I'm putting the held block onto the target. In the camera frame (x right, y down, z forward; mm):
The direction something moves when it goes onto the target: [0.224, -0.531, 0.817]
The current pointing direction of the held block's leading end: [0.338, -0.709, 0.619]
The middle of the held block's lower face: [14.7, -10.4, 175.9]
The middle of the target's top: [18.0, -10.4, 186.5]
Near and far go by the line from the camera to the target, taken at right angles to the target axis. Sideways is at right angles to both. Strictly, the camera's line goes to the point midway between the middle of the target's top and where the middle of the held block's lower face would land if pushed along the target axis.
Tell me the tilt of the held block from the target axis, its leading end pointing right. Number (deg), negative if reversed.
3.9
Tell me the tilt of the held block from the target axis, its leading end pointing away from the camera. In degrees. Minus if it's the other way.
-16.2
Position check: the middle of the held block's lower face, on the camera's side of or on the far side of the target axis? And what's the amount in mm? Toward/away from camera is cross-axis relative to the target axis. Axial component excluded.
camera's side, 5 mm
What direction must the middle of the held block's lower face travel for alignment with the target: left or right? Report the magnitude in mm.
right, 2 mm
